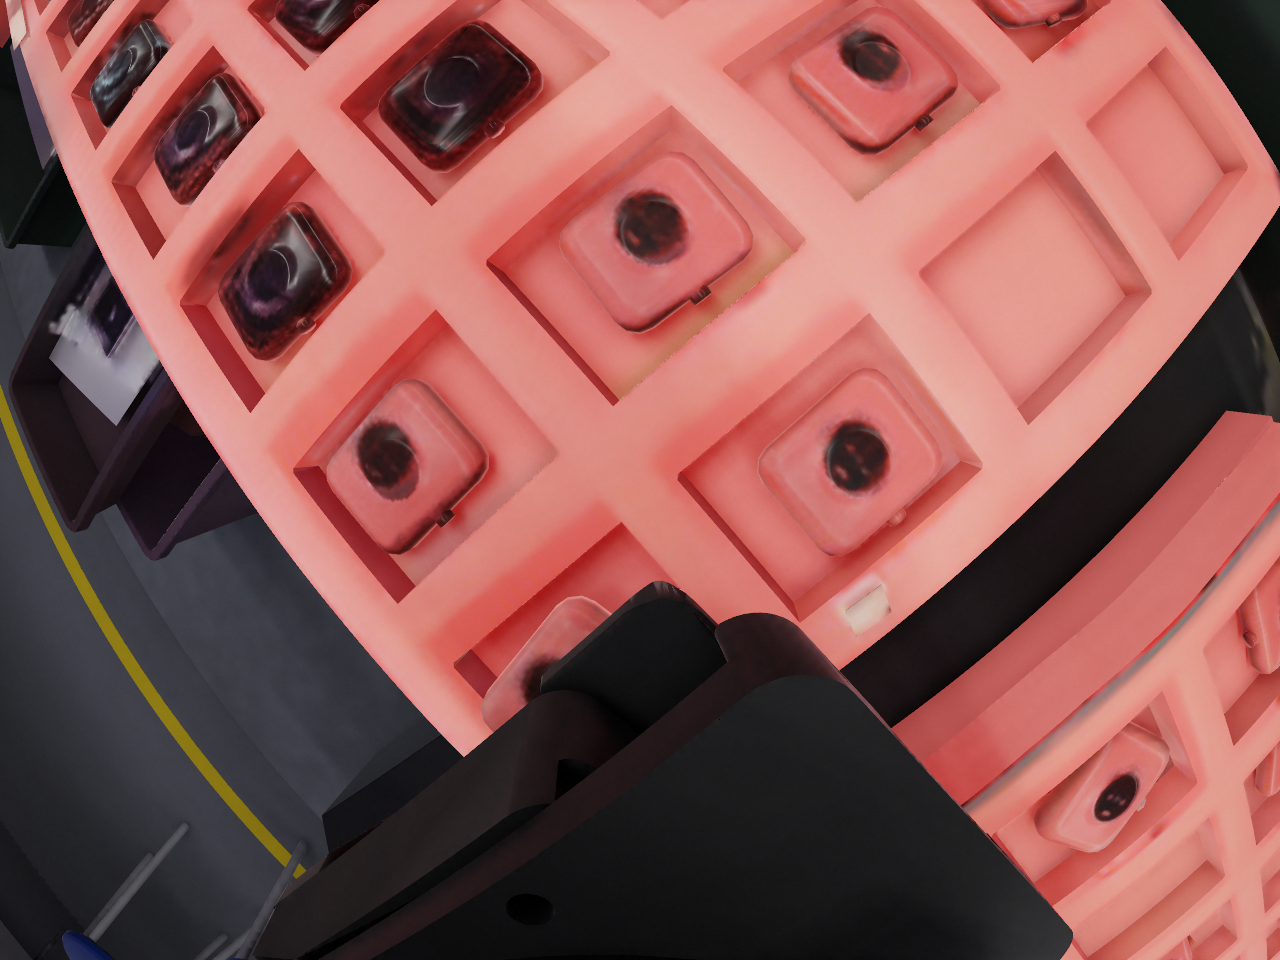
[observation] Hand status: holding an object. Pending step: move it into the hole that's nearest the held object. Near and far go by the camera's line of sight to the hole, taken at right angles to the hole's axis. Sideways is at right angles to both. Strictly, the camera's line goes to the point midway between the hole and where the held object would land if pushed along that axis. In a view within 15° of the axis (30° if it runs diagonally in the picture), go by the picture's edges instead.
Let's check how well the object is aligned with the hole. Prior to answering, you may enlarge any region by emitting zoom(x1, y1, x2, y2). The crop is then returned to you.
zoom(280, 390, 850, 960)
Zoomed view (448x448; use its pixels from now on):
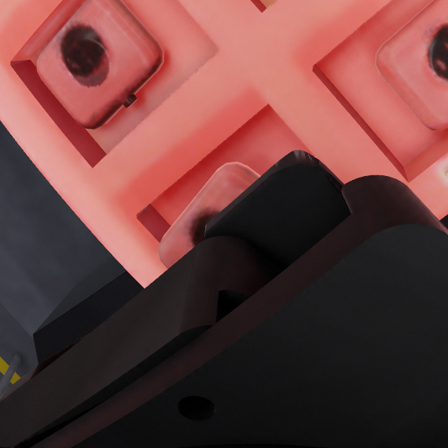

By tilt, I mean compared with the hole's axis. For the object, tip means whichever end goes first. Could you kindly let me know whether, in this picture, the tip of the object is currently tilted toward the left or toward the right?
The tip is tilted toward the left.

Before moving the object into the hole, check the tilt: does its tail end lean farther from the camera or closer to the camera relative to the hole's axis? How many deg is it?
closer, 5°

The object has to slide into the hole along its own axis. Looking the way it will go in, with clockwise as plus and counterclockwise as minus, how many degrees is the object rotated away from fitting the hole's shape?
-10°

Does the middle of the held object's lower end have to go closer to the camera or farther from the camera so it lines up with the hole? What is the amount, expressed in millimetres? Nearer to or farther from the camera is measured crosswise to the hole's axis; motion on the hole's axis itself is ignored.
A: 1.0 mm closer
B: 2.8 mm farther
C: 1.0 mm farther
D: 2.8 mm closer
D

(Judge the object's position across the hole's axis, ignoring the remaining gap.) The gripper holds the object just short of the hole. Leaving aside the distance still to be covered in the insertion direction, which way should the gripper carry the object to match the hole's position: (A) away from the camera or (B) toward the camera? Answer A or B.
B
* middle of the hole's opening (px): (246, 217)
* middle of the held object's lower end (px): (235, 234)
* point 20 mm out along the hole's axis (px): (235, 246)
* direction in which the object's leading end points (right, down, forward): [-0.01, -0.07, 1.00]

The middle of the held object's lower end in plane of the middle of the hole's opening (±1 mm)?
no
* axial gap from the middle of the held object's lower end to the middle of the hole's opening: 8.7 mm
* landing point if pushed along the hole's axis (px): (239, 223)
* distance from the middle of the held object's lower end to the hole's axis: 3.1 mm
